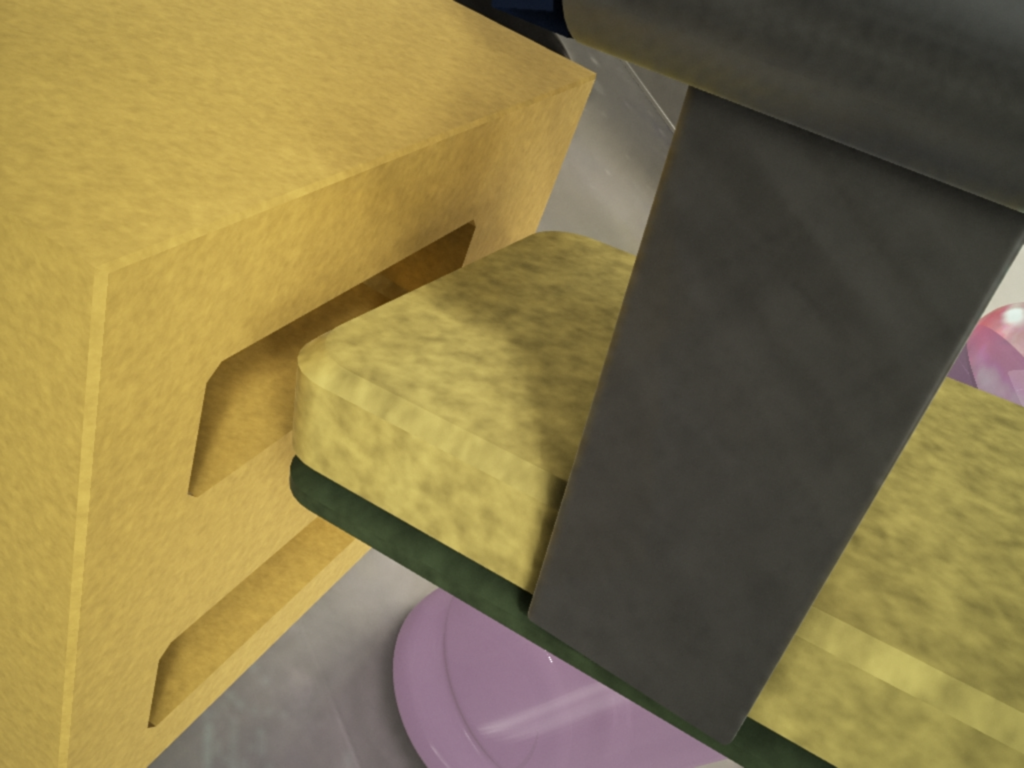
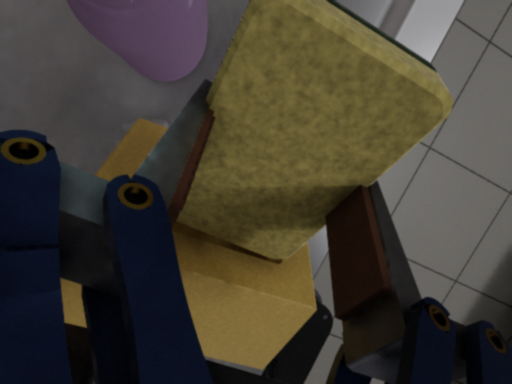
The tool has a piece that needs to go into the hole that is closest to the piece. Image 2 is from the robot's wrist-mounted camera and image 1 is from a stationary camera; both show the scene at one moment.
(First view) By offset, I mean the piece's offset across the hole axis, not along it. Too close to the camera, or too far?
Too close.
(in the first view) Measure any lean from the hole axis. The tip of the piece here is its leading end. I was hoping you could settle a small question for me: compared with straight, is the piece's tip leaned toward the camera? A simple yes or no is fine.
No
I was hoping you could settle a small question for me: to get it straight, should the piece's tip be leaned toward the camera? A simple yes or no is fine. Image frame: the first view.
Yes
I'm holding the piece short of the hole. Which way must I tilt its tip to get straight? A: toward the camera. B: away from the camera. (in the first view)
A
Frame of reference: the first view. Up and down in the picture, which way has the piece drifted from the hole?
Up
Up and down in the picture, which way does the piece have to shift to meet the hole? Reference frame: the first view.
Down
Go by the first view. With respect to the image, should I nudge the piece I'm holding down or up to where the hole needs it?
down
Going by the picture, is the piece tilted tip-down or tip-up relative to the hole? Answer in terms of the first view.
tip-down
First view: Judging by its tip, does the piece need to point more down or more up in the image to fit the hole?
up
